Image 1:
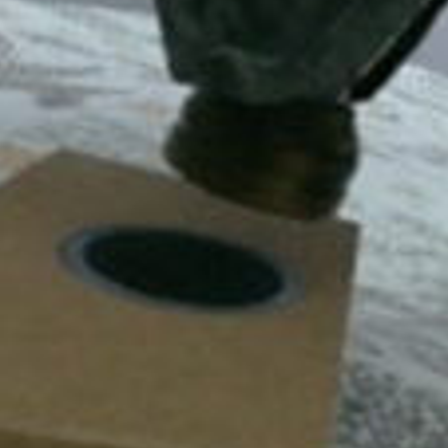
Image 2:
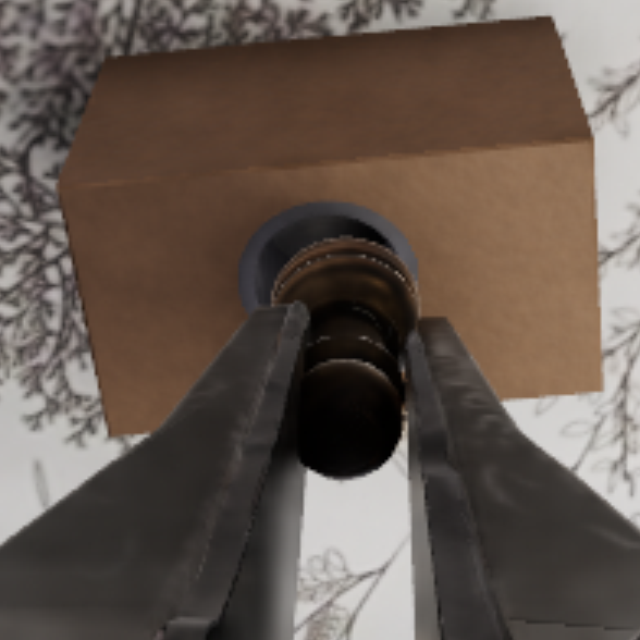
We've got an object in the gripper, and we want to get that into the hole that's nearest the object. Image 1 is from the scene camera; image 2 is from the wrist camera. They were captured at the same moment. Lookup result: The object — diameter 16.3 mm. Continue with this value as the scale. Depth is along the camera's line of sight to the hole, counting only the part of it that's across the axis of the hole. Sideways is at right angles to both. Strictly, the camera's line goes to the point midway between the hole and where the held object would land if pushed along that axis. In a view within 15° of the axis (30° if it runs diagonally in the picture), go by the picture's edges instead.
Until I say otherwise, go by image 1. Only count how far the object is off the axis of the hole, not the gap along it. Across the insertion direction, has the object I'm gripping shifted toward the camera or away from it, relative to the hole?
It has shifted toward the camera.
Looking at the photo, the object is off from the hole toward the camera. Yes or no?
Yes
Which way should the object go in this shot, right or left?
It should go left.
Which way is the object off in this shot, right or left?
It's off to the right.
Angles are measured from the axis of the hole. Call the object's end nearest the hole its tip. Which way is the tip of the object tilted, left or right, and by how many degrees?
Left, 7.0 degrees
